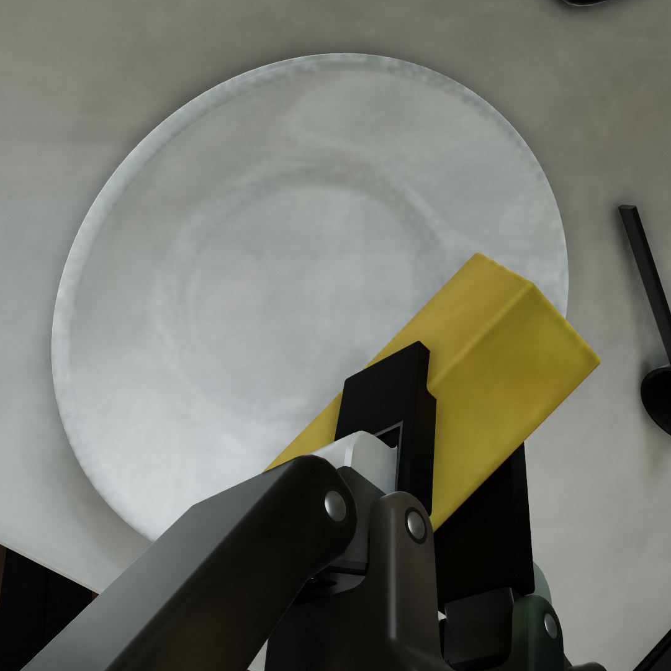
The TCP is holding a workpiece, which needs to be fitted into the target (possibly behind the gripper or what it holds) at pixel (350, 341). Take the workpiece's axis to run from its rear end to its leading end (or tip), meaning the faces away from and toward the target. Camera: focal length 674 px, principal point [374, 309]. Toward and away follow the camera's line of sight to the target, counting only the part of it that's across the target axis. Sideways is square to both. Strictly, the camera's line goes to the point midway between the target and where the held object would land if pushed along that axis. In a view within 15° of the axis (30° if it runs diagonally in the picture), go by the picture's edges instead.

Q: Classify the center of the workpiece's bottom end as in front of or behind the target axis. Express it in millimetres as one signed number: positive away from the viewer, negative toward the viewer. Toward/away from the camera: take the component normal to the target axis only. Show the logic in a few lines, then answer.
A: Leading end at [391, 408], target at [350, 341]
Gap along the axis ≈ 12.5 mm
Pushed straight in, it lands at [372, 387]
Its miss has a component of 48.5 px away from the viewer
Scale that way ≈ 3.31 px/mm
Offset = 48.5 / 3.31 = 14.7 mm
Answer: 14.7
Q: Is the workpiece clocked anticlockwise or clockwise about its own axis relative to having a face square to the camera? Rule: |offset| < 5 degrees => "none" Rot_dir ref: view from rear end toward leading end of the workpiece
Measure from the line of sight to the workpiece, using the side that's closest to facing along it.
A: Anticlockwise
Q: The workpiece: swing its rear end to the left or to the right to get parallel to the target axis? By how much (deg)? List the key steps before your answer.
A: Leading end at [391, 408]
20 mm back along its center line: [422, 450]
If it were straight, that would be at [428, 449]
The difference has a component of 5.7 px to the left
At about 4.57 px/mm, that's 5.7 / 4.57 = 1.2 mm
Its rear end leans asin(1.2 / 20) = 3° that way, so its leading end points to the right
Answer: Right, 3 degrees
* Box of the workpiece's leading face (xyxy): [230, 248, 542, 556]
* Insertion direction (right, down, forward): [-0.38, -0.31, 0.87]
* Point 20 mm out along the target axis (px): [381, 373]
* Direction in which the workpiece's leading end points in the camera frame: [-0.31, -0.33, 0.89]
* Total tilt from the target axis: 4 degrees
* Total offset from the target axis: 15.2 mm
